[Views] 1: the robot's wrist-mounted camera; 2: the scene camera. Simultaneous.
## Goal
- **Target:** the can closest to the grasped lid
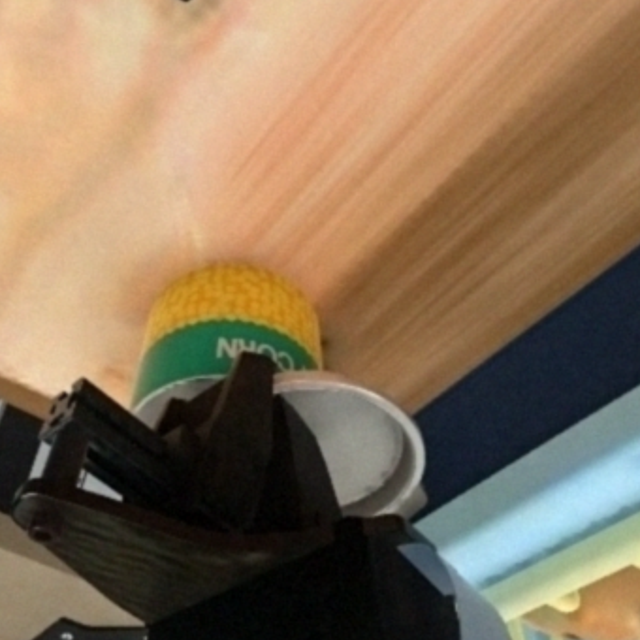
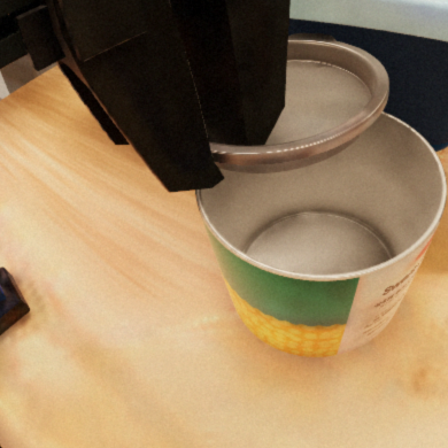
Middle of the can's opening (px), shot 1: (224,449)
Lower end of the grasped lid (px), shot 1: (304,443)
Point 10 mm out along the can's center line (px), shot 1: (222,477)
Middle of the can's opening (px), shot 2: (321,166)
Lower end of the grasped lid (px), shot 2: (275,107)
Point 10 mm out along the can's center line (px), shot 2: (322,132)
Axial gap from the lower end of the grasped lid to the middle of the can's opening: 3.4 mm
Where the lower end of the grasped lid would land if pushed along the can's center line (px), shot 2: (276,117)
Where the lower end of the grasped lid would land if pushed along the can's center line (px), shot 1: (304,434)
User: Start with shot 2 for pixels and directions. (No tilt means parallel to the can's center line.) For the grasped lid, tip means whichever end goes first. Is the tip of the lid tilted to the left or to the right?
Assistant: The tip is tilted to the right.
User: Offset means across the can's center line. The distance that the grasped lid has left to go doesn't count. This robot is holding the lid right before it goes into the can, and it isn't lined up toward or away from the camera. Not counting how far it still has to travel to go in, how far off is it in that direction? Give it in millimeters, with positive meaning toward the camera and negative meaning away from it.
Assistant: -21.2 mm
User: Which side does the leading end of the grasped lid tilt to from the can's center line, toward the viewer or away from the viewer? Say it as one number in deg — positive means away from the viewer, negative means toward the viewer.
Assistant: -0.6
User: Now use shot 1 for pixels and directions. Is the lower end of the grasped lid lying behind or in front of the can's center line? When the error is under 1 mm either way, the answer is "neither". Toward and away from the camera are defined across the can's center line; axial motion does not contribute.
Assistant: In front
